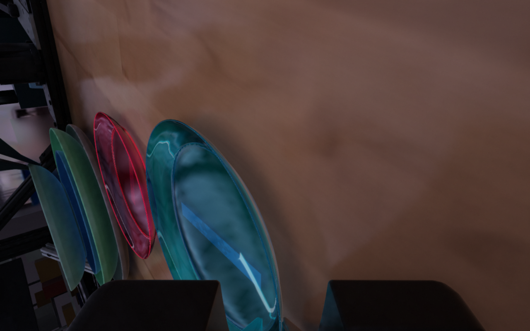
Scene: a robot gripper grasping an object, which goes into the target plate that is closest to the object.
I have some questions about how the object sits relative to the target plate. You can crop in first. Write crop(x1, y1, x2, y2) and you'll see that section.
crop(0, 90, 220, 310)
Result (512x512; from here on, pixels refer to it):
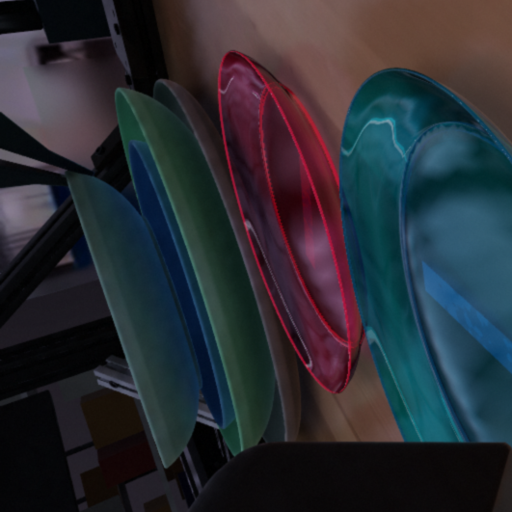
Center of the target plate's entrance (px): (175, 285)
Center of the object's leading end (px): (175, 301)
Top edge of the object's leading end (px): (146, 216)
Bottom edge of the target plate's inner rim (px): (221, 423)
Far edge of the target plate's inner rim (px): (166, 289)
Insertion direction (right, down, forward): [0.76, -0.26, 0.59]
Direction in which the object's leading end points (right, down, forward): [0.77, -0.26, 0.58]
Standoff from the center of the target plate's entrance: 3 mm
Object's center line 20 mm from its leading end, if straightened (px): (140, 312)
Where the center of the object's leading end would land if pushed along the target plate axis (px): (179, 300)
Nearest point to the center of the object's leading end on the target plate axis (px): (171, 286)
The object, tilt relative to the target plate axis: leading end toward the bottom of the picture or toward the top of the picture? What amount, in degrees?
0°
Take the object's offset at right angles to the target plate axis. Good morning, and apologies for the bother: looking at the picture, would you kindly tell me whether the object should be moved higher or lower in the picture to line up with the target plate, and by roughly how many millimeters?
Higher, by 10 mm
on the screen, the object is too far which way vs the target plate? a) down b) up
a
